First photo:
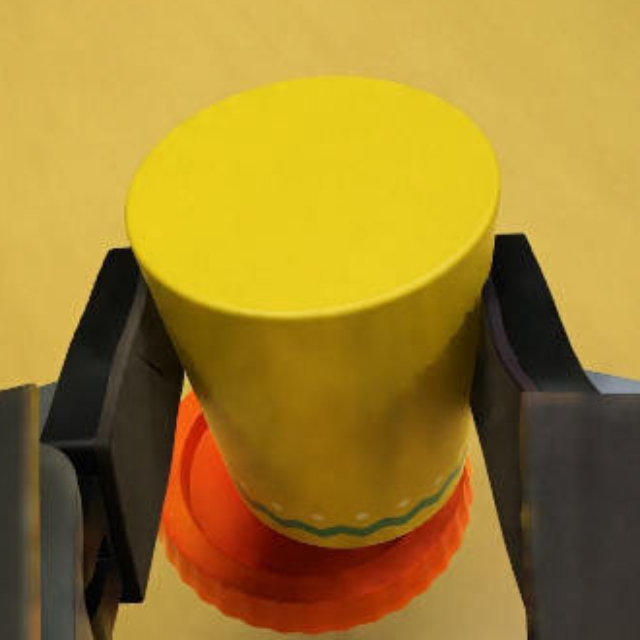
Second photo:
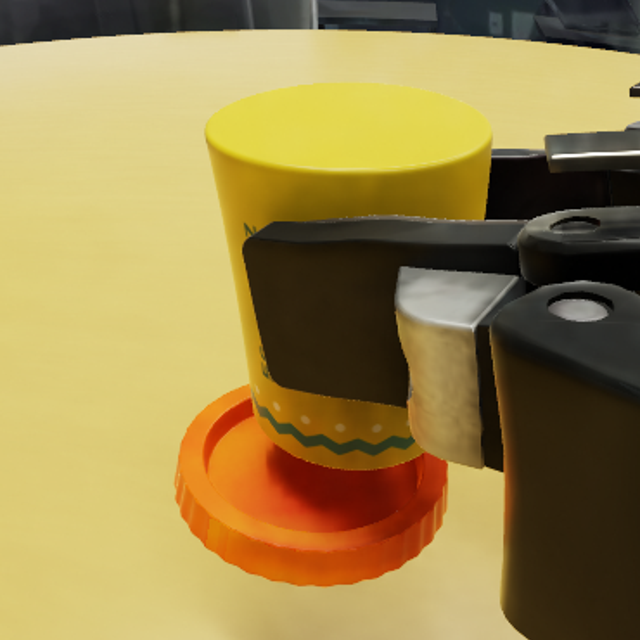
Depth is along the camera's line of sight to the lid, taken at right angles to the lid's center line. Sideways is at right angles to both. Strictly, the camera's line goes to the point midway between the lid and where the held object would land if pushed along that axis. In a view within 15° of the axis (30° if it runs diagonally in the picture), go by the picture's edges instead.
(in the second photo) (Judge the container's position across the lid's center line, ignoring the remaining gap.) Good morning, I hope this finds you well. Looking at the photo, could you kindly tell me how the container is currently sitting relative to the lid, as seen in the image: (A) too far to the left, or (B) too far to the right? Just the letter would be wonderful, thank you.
B
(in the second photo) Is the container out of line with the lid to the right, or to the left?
right
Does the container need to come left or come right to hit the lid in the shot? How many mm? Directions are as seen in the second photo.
Left, 6 mm
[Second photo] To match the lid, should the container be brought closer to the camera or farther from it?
Closer
